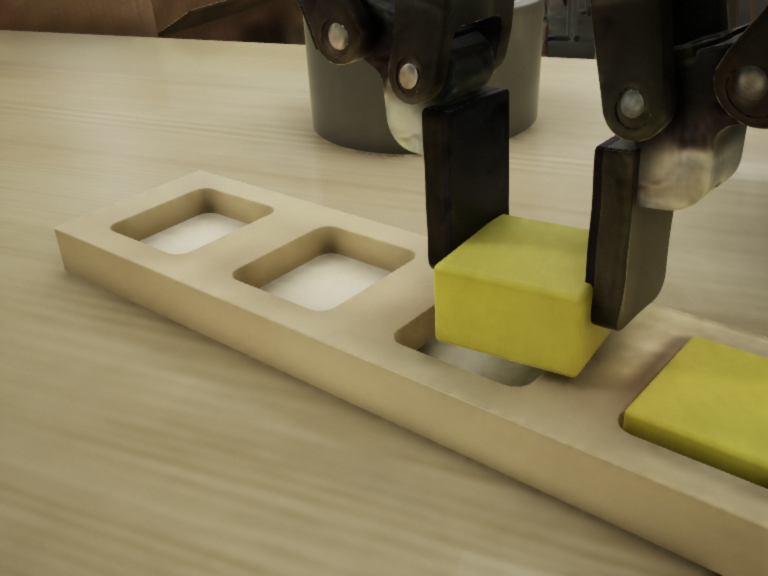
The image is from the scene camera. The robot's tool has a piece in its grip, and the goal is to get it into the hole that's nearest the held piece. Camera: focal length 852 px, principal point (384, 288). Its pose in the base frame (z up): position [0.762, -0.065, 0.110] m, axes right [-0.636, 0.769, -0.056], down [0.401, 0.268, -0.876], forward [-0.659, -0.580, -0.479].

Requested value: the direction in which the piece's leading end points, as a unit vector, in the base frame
[0.02, 0.01, -1.00]

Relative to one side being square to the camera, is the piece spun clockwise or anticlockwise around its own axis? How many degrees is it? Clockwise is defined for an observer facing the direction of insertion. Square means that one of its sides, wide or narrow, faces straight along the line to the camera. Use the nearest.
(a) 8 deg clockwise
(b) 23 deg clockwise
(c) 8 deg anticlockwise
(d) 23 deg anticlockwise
b

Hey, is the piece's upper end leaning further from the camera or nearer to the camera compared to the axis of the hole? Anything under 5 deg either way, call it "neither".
neither

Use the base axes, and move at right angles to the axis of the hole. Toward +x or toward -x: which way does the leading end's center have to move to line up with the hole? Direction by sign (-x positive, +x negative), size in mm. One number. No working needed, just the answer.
-1.4

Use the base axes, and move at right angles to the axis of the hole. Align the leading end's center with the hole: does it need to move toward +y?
No

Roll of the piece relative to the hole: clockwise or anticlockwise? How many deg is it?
Anticlockwise, 7 deg

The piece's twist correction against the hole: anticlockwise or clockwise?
The twist correction is clockwise.

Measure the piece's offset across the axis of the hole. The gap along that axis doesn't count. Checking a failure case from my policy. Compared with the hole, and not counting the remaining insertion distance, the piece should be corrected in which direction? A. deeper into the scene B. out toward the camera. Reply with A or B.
A
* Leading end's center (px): (533, 326)
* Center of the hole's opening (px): (499, 324)
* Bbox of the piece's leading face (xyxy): [433, 281, 628, 381]
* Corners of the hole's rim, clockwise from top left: (385, 338), (481, 271), (610, 311), (522, 391)
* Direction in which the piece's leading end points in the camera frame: [0.05, 0.89, 0.46]
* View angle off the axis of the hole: 59 deg
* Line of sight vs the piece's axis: 60 deg
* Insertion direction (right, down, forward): [0.06, 0.88, 0.48]
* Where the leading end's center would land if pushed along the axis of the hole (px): (532, 331)
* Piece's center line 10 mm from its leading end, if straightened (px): (534, 284)
